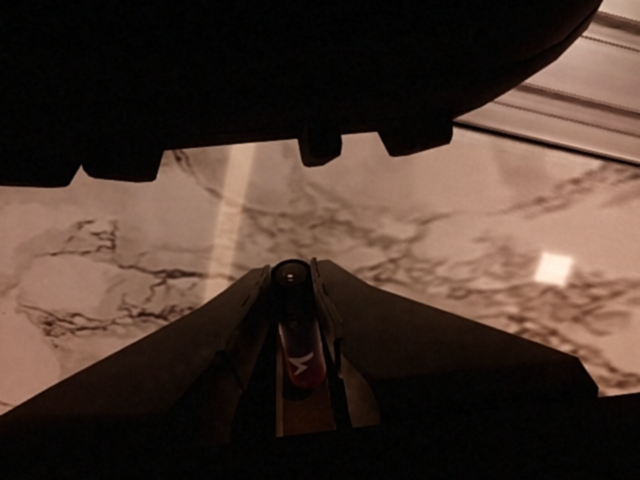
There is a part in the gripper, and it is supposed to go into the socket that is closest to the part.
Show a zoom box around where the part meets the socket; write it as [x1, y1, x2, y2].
[240, 300, 400, 460]
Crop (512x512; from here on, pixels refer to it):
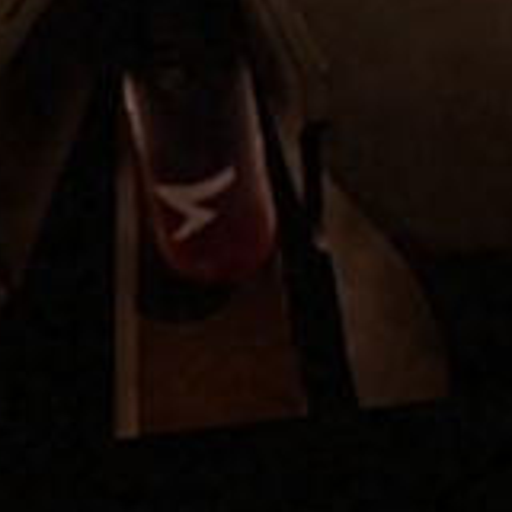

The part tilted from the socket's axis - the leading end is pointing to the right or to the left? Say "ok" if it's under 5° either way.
ok

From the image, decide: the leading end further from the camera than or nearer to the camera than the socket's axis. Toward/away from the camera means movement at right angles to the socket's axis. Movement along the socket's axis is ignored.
nearer

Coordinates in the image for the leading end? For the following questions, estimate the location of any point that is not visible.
(216, 237)

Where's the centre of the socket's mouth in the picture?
(180, 263)

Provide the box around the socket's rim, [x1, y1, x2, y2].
[117, 207, 244, 322]

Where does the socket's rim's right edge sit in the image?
(243, 247)

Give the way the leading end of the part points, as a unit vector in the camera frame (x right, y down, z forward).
[0.07, 0.71, 0.70]

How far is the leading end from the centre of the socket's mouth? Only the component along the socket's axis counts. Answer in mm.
6 mm

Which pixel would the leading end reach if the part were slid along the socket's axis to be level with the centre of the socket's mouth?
(223, 272)
